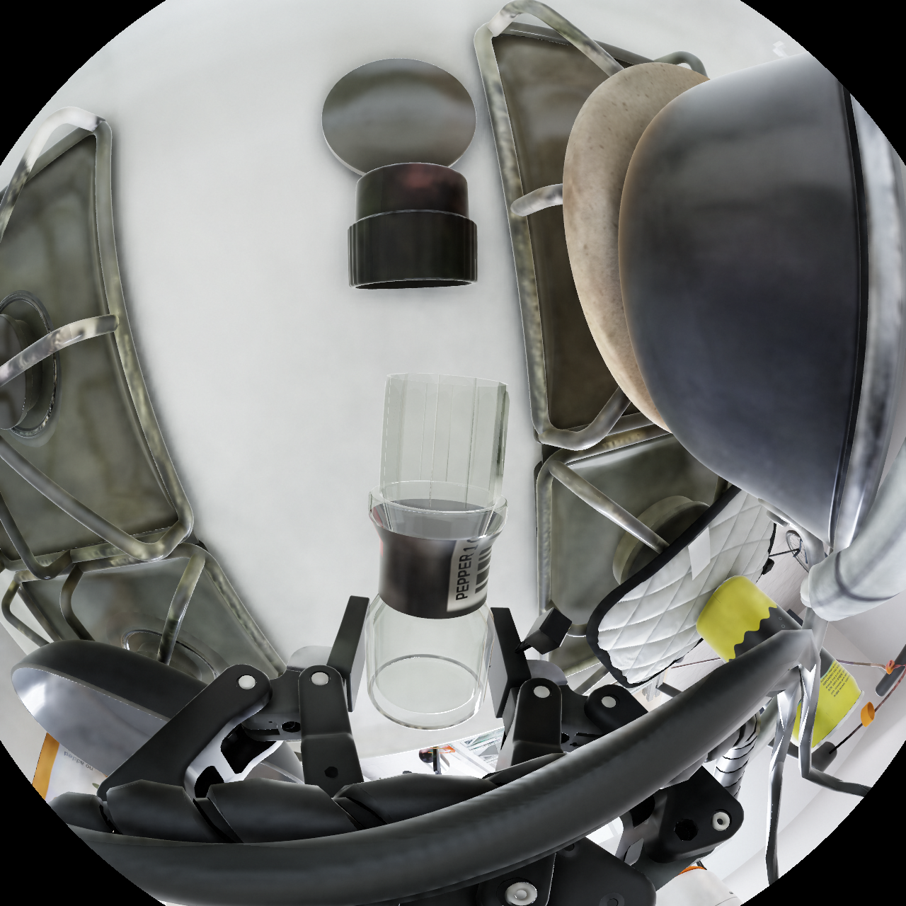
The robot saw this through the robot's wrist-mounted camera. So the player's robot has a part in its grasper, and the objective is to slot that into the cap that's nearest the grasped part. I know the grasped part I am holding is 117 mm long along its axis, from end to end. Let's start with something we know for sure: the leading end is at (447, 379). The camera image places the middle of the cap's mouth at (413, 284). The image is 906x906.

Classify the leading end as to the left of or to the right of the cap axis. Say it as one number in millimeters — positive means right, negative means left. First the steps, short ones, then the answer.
Leading end at (447, 379), cap at (413, 284)
Gap along the axis ≈ 29.9 mm
Pushed straight in, it lands at (445, 279)
Its miss has a component of 32.2 px right
Scale that way ≈ 3.22 px/mm
Offset = 32.2 / 3.22 = 10.0 mm
Answer: +10.0
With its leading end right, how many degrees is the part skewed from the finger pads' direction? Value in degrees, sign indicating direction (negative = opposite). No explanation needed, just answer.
-2
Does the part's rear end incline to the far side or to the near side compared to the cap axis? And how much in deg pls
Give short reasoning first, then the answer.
If it were straight, the part would be seen about 101° from end-on
It's seen about 86° from end-on
Its rear end leans 101 - 86 = 15° to the near side, so its leading end points to the far side
Answer: 15 degrees to the near side
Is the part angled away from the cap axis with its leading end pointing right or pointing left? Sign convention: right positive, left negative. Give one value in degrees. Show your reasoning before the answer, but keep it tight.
Leading end at (447, 379)
50 mm back along its center line: (435, 540)
If it were straight, that would be at (450, 522)
The difference has a component of 16.0 px left
At about 3.0 px/mm, that's 16.0 / 3.0 = 5.3 mm
Its rear end leans asin(5.3 / 50) = 6° that way, so its leading end points right
Answer: +6
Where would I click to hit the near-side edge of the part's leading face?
(452, 374)
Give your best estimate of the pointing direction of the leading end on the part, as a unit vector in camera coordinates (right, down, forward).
[0.08, -0.99, -0.12]
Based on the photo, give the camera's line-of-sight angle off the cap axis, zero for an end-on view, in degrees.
86
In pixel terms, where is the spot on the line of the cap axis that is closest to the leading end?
(416, 370)
